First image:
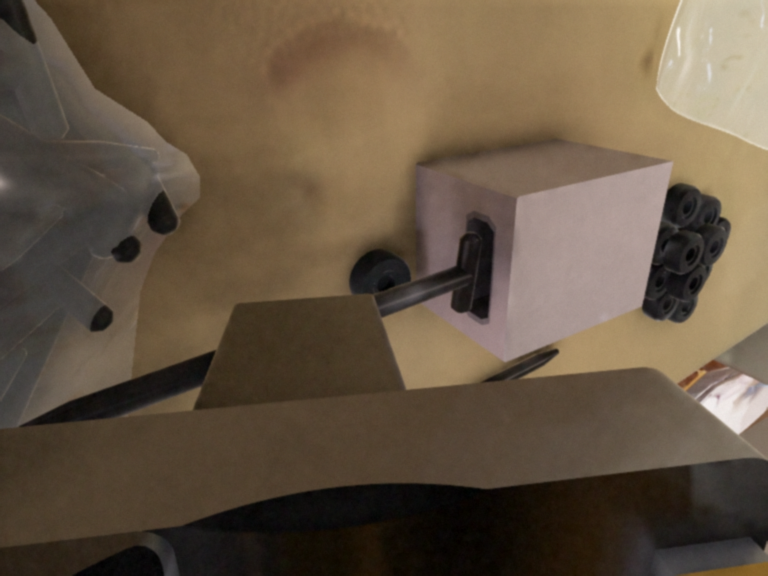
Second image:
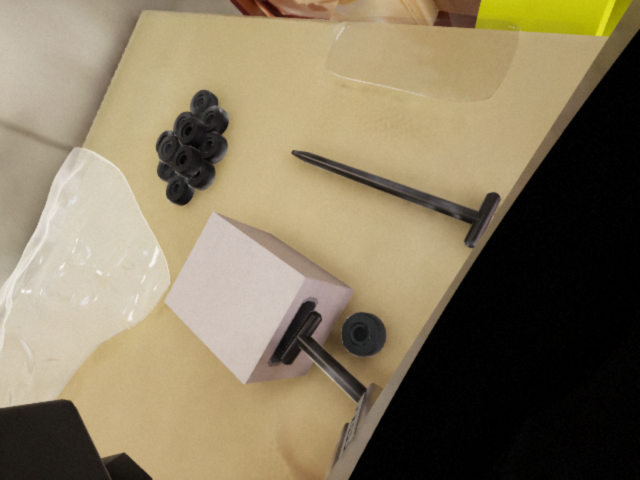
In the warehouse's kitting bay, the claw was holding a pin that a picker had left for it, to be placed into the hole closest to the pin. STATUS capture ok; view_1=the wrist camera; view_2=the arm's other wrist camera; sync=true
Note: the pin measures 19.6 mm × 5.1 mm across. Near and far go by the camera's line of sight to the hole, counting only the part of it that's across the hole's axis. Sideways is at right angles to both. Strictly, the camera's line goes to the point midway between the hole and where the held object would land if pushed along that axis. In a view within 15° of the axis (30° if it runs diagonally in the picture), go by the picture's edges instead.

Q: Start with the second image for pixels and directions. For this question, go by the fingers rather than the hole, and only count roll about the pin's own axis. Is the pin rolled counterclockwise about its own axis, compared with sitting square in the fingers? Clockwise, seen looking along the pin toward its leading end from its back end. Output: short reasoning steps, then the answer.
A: Across its leading end, its midline runs from (279, 358) to (313, 308)
Square in the fingers, that would run from (282, 358) to (310, 308)
So it's rolled about 10° clockwise
Answer: No

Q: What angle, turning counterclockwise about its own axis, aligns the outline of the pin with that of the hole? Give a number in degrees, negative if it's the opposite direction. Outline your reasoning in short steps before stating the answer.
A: Across its leading end, its midline runs from (279, 358) to (313, 308)
Matched to the hole, that would run from (281, 358) to (311, 308)
So it's rolled about 6° clockwise
Answer: 6

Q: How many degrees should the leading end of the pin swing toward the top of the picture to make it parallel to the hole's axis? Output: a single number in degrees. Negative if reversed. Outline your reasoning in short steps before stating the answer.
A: Leading end at (296, 333)
20 mm back along its center line: (338, 373)
If it were straight, that would be at (342, 371)
The difference has a component of 3.8 px toward the bottom of the picture
At about 3.45 px/mm, that's 3.8 / 3.45 = 1.1 mm
Its back end leans asin(1.1 / 20) = 3° that way, so its leading end points toward the top of the picture
Answer: -3

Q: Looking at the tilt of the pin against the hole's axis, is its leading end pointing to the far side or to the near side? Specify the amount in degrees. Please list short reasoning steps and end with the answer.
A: If it were straight, the pin would be seen about 63° from end-on
It's seen about 57° from end-on
Its back end leans 63 - 57 = 6° to the near side, so its leading end points to the far side
Answer: Far side, 6°

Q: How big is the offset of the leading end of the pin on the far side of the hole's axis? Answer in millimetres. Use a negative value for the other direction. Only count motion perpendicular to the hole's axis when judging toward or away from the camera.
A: 0.3

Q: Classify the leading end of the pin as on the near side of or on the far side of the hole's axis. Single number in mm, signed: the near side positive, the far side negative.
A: -0.3
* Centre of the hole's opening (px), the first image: (478, 269)
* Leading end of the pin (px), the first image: (473, 271)
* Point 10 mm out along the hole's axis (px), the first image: (441, 280)
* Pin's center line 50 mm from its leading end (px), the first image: (269, 345)
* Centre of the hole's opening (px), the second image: (293, 332)
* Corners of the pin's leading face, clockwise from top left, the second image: (310, 307), (317, 310), (283, 359), (275, 357)
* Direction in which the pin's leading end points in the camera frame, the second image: [-0.65, -0.44, 0.63]
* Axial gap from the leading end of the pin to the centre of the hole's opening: 1.1 mm
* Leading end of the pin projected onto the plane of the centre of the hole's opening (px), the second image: (294, 331)
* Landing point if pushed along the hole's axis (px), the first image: (477, 270)

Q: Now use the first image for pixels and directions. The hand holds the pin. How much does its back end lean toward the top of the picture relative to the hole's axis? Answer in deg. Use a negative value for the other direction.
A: -3
